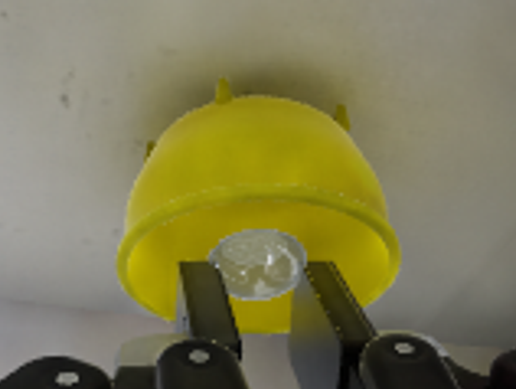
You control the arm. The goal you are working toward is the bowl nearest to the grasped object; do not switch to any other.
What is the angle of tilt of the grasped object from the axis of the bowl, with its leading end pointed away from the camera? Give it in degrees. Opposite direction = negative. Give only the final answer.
-1

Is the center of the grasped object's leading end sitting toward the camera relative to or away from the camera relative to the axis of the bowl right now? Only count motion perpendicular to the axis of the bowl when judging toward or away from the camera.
Toward

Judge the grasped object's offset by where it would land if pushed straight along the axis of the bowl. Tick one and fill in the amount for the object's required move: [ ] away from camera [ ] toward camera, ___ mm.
Away from camera, 15.8 mm
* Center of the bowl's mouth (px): [258, 275]
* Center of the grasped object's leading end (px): [256, 247]
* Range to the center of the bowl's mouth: 18.6 cm
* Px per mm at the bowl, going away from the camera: 2.3
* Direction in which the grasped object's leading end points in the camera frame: [-0.02, -0.83, 0.55]
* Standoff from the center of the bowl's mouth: 2.9 mm
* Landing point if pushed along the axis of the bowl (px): [255, 235]
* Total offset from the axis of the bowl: 15.8 mm
